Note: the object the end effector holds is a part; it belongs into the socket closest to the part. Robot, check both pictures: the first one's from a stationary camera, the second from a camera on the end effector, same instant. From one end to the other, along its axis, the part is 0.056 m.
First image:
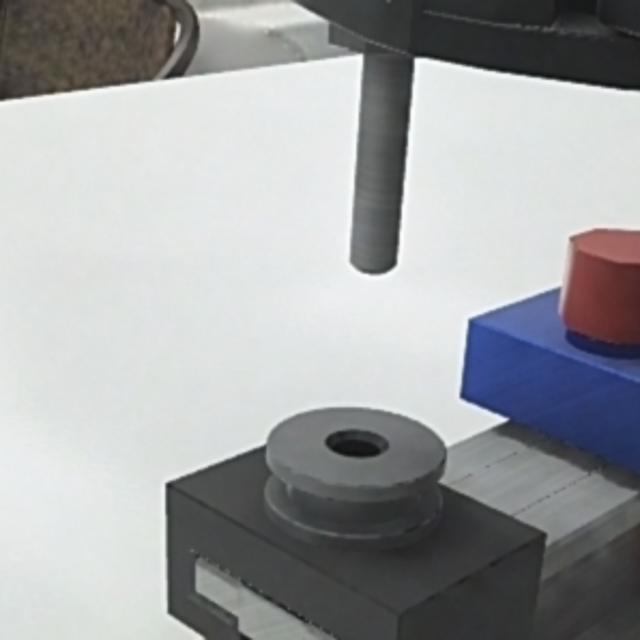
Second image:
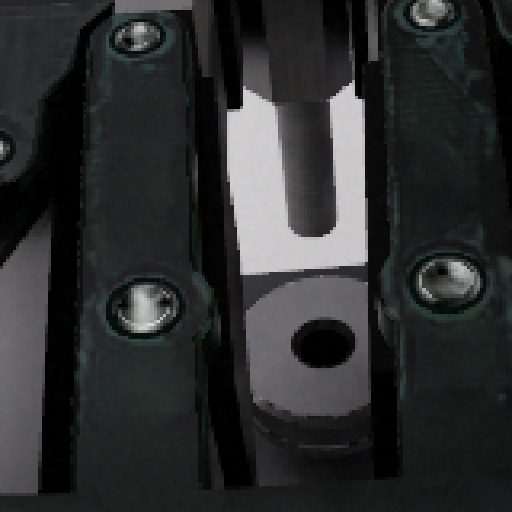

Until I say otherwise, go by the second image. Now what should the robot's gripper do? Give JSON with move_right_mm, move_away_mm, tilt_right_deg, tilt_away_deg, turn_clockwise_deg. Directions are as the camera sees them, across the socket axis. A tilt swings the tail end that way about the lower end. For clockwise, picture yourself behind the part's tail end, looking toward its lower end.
{"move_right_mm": -0.1, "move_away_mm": 0.5, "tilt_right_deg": 0, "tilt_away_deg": 0, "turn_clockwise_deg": 0}
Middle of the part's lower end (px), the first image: [372, 269]
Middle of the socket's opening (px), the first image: [357, 443]
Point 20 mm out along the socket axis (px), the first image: [367, 298]
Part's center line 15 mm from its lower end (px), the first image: [382, 145]
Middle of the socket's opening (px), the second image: [323, 343]
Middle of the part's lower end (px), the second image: [313, 224]
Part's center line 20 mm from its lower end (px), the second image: [302, 101]
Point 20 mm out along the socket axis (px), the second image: [314, 242]
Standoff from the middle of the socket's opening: 23.9 mm
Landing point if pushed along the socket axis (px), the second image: [324, 346]
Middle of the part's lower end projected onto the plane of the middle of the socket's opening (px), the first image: [360, 444]
